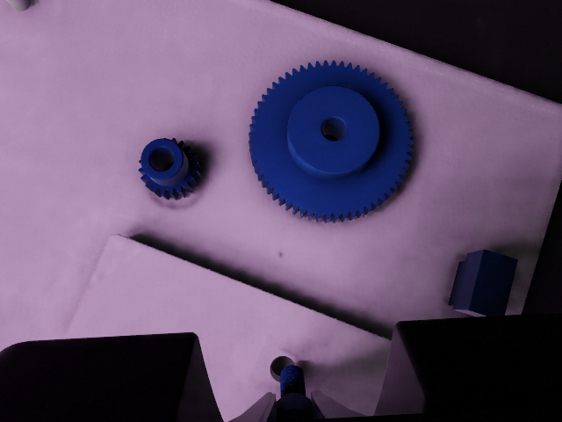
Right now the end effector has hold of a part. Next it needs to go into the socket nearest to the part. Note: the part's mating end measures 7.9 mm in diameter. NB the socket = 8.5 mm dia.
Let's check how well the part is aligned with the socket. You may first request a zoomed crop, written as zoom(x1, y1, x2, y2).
zoom(220, 302, 340, 422)
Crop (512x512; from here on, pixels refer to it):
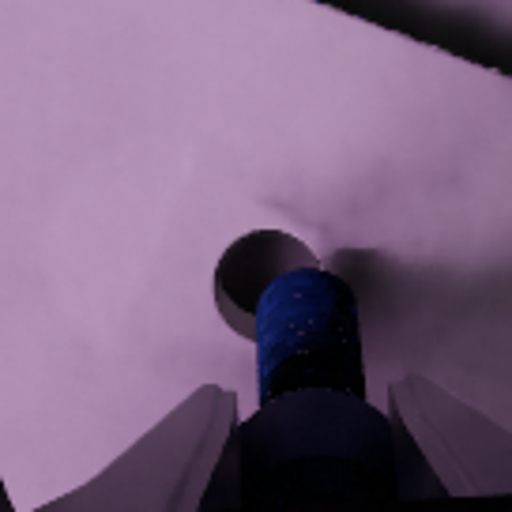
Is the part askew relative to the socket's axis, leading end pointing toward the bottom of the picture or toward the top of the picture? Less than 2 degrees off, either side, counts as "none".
Up
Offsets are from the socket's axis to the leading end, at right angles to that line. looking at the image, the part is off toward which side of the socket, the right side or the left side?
the right side
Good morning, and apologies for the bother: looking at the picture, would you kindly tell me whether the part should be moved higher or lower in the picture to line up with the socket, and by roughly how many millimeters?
Higher, by 1 mm
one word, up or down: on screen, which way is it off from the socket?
down
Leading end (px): [306, 309]
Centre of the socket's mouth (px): [268, 285]
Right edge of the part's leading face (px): [358, 309]
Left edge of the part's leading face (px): [255, 309]
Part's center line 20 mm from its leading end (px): [316, 465]
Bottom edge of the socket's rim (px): [268, 342]
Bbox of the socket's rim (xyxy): [214, 229, 323, 341]
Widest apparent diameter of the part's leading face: 102 px
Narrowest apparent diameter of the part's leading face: 90 px
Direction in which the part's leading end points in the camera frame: [-0.01, -0.24, 0.97]
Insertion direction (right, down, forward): [0.00, 0.17, 0.99]
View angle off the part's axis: 31 degrees
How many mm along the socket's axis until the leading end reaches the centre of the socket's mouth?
Can't tell exactly when looking along the axis: roughly 0 to 11 mm. A side view would help.
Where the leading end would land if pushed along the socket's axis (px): [305, 300]
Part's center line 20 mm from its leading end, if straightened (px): [313, 350]
